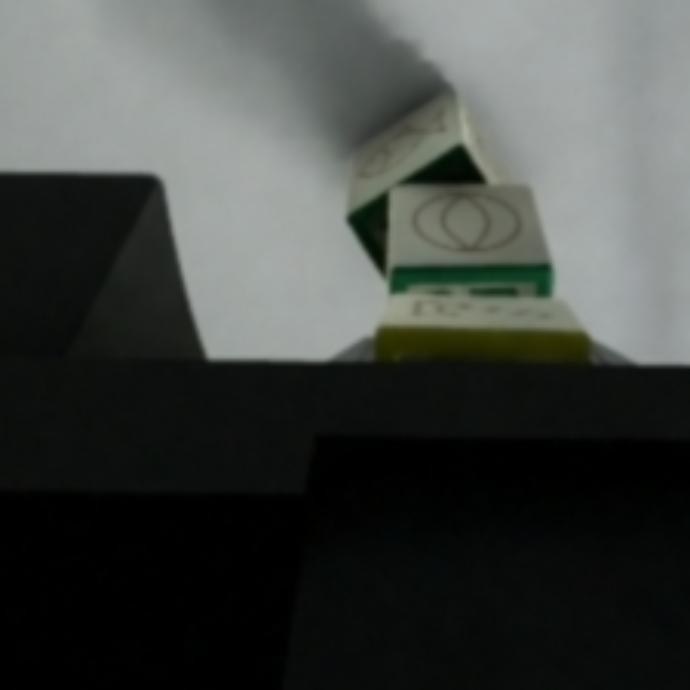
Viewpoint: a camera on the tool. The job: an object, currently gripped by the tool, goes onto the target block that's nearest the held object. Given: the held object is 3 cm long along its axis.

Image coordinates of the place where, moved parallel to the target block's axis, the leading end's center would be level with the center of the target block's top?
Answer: (467, 325)
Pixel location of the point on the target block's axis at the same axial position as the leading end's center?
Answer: (479, 428)
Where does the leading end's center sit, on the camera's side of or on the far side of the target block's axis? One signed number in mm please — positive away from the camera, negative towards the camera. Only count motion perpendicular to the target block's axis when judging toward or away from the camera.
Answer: -4
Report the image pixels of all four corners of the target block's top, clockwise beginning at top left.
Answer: (388, 267), (556, 264), (551, 428), (383, 432)
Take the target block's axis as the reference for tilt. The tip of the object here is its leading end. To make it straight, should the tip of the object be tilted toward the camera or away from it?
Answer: The tip should be tilted 25.2° toward the camera.
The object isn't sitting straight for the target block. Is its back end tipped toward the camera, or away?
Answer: Toward
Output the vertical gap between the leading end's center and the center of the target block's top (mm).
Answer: 19
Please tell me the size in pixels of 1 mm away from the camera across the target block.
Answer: 5.5
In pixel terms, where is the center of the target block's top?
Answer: (470, 348)
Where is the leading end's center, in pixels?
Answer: (476, 403)
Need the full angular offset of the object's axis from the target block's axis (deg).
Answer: 25.2
